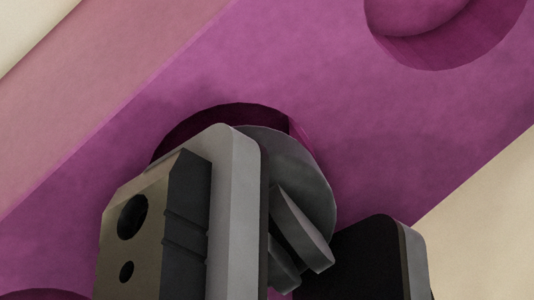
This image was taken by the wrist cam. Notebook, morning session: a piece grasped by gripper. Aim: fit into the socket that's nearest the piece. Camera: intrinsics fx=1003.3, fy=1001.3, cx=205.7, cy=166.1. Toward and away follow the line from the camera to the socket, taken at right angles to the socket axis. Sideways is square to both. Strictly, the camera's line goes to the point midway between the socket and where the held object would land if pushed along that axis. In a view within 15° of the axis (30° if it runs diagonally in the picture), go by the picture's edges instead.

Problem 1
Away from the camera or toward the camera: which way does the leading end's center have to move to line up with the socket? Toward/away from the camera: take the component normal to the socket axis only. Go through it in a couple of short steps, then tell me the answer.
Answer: Leading end at (240, 193), socket at (233, 179)
Gap along the axis ≈ 1.3 mm
Pushed straight in, it lands at (237, 188)
Its miss has a component of 10.1 px away from the camera
Scale that way ≈ 4.79 px/mm
Offset = 10.1 / 4.79 = 2.1 mm
=> toward
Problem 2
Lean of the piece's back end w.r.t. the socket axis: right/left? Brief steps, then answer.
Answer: Leading end at (240, 193)
20 mm back along its center line: (277, 276)
If it were straight, that would be at (284, 271)
The difference has a component of 7.9 px left
At about 6.94 px/mm, that's 7.9 / 6.94 = 1.1 mm
Its back end leans asin(1.1 / 20) = 3° that way, so its leading end points right
=> left
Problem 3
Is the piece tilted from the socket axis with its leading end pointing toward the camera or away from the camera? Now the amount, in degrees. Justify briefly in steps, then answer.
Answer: If it were straight, the piece would be seen about 40° from end-on
It's seen about 41° from end-on
Its back end leans 41 - 40 = 1° away from the camera, so its leading end points toward the camera
=> toward, 1°
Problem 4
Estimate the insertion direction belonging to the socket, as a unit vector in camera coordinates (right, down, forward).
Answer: [-0.29, -0.55, 0.79]
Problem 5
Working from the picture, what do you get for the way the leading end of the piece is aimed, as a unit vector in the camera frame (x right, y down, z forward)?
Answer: [-0.25, -0.58, 0.78]
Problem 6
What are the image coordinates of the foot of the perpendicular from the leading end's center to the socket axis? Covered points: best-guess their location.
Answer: (235, 184)
